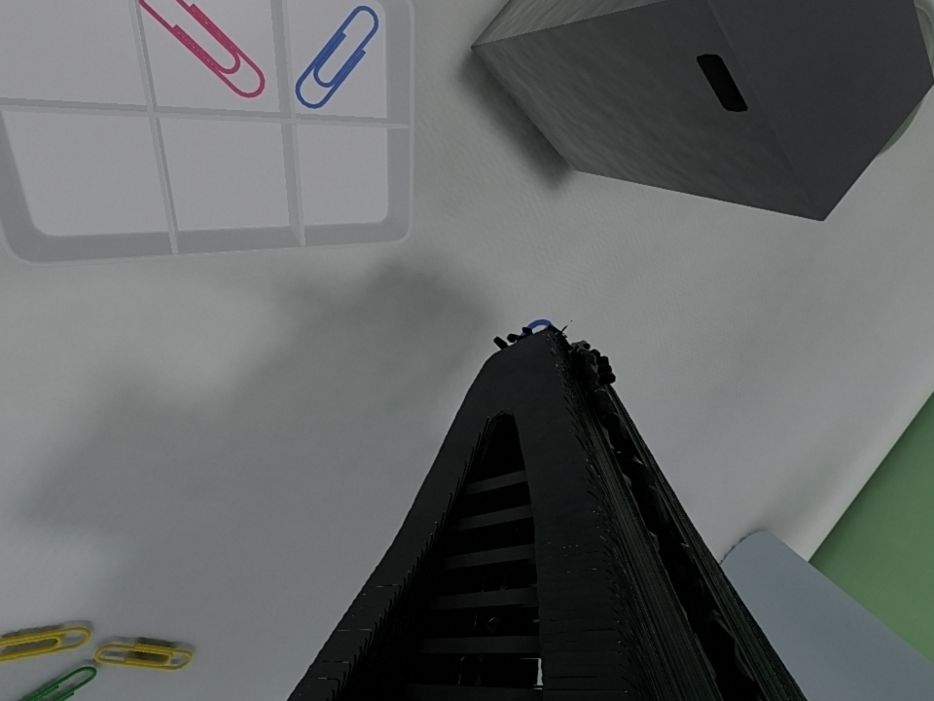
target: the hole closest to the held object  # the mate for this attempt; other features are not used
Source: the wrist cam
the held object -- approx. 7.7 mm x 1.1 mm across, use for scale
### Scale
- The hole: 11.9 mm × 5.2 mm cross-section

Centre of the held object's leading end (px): x=549, y=320
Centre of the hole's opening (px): x=722, y=84
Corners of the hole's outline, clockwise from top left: x=693, y=55, x=718, y=52, x=750, y=112, x=725, y=111
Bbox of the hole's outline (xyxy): [693, 52, 750, 112]
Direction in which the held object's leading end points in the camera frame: [0.57, -0.82, -0.05]
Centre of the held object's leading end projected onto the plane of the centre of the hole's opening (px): x=712, y=121
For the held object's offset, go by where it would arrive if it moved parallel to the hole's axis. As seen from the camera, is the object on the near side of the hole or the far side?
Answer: far
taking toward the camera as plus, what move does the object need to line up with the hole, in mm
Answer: +10.8 mm
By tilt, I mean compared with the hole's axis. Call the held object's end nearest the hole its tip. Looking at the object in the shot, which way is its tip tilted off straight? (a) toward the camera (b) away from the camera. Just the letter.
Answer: a
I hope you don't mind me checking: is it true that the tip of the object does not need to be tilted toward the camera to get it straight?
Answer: Yes
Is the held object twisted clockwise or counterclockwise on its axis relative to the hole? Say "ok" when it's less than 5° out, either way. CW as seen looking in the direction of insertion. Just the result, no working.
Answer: Clockwise
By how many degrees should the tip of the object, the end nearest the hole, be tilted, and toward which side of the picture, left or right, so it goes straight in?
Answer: 4.0° to the right
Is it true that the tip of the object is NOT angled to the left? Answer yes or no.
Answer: no
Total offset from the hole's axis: 11.1 mm
